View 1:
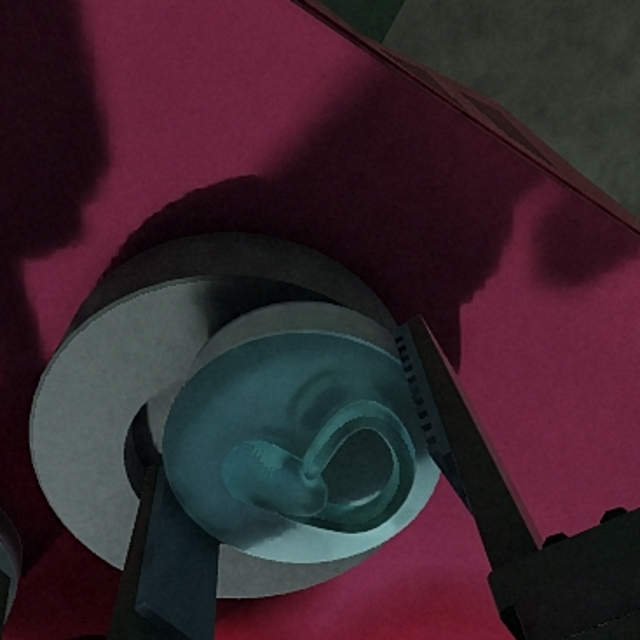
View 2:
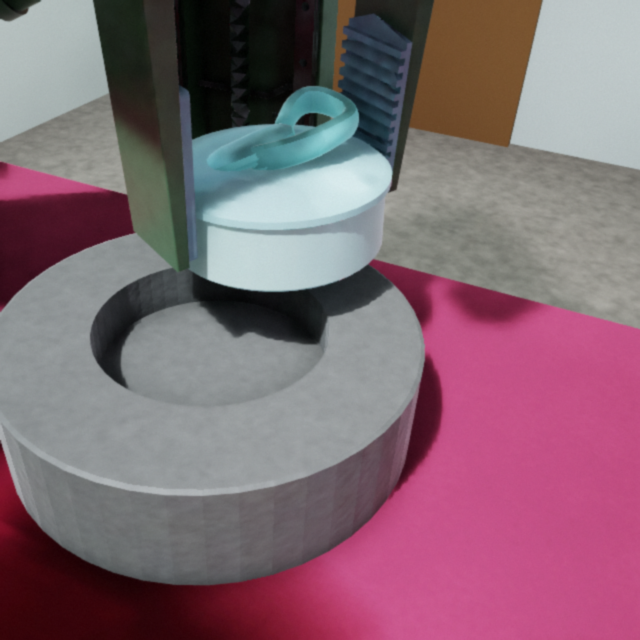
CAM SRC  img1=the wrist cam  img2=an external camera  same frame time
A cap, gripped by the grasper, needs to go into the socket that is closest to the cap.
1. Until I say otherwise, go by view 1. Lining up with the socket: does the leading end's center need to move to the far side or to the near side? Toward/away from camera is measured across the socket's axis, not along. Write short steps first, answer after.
View 1: leading end at (303, 412), socket at (235, 464)
View 2: leading end at (277, 236), socket at (212, 324)
Let g be the gap along the axis, d the offset away from view 1's camera, and s the offset to the right in view 1
s ≈ 19.2 mm
In view 1 it looks -14.8 mm out along the axis: 0.61 g + 0.79 d - 0.06 s = -14.8
In view 2 it looks 26.2 mm out along the axis: 0.8 g - 0.6 d - 0.03 s = 26.2
Solving: g = 13.0 mm, d = -27.3 mm
=> far side
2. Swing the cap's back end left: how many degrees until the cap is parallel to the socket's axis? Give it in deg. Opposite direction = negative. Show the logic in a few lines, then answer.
Leading end at (303, 412)
30 mm back along its center line: (303, 481)
If it were straight, that would be at (309, 483)
The difference has a component of 6.0 px left
At about 4.35 px/mm, that's 6.0 / 4.35 = 1.4 mm
Its back end leans asin(1.4 / 30) = 3° that way, so its leading end points right
=> -3
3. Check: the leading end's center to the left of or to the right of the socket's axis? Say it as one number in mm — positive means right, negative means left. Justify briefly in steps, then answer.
Leading end at (303, 412), socket at (235, 464)
Gap along the axis ≈ 13.2 mm
Pushed straight in, it lands at (301, 387)
Its miss has a component of 65.7 px right
Scale that way ≈ 3.43 px/mm
Offset = 65.7 / 3.43 = 19.2 mm
=> 19.2
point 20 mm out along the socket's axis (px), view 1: (233, 508)
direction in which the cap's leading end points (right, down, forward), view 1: [-0.02, -0.56, 0.83]
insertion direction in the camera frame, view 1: [-0.06, -0.57, 0.82]
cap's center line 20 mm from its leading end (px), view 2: (275, 175)
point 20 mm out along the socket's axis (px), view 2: (210, 264)
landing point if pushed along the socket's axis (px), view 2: (276, 272)
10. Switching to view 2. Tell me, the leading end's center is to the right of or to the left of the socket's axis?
right
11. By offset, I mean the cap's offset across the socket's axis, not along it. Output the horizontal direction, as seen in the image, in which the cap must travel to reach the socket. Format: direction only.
left
